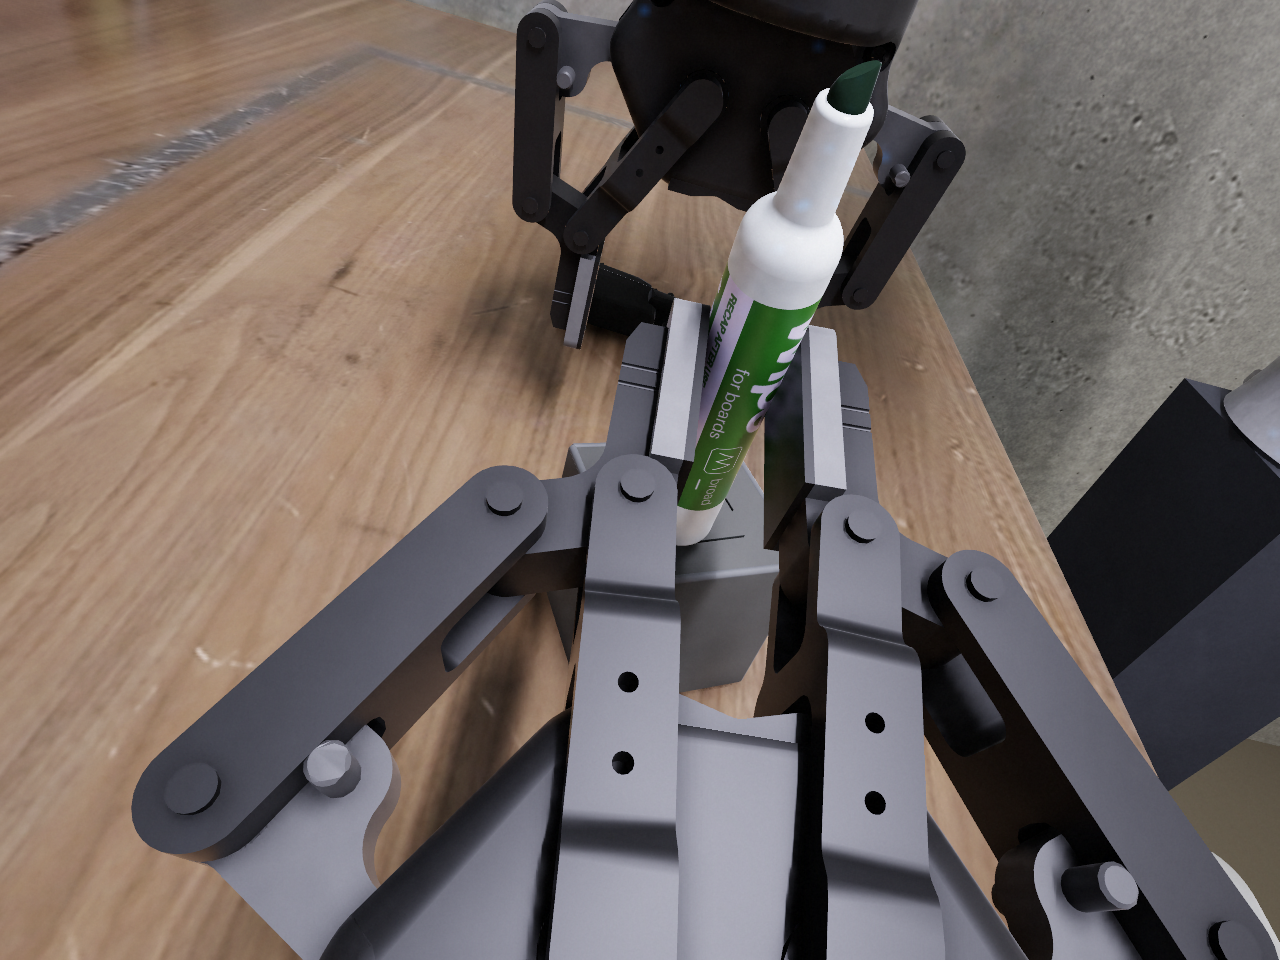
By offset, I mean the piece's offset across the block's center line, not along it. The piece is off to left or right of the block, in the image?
Left
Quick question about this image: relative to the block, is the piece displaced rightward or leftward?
It's displaced leftward.
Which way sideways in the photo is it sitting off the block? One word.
left
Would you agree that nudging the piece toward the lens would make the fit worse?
Yes
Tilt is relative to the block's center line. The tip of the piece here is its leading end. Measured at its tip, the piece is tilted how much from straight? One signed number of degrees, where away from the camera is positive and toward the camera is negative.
+17.9°
